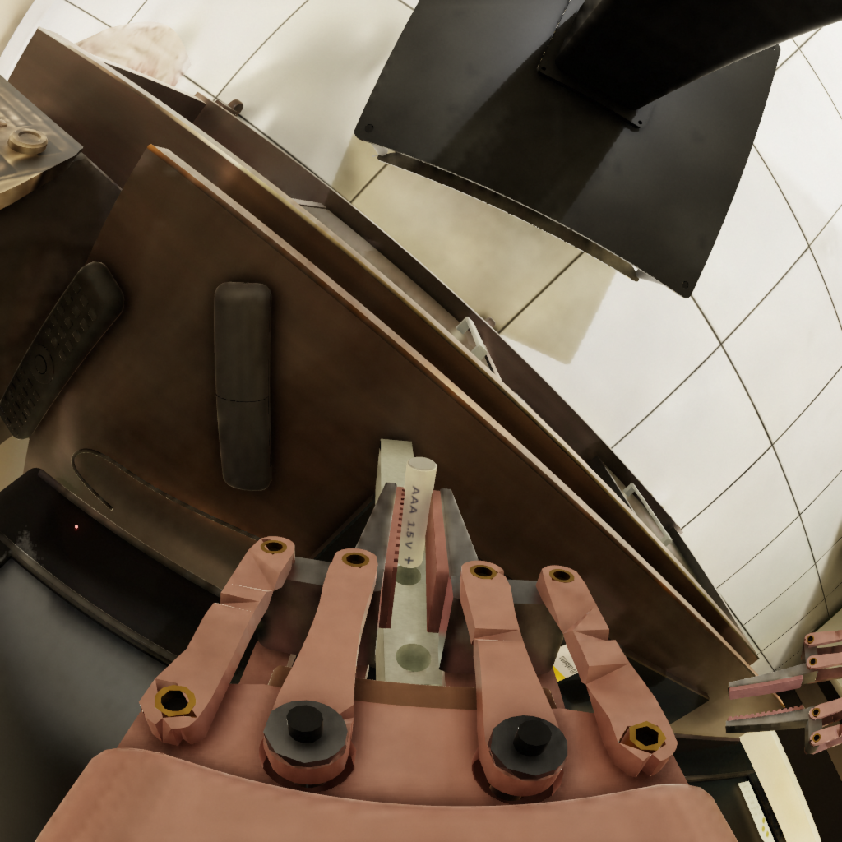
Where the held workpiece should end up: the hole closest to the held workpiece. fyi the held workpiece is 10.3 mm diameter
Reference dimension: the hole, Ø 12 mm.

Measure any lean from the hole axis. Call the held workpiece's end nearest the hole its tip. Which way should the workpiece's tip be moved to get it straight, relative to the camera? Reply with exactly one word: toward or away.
away
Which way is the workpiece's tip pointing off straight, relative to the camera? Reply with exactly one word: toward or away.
toward
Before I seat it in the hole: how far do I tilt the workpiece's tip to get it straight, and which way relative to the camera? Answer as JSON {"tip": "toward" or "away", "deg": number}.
{"tip": "away", "deg": 3}
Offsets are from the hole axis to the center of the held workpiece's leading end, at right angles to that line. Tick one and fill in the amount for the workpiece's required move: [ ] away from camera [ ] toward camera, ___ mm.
Away from camera, 2 mm
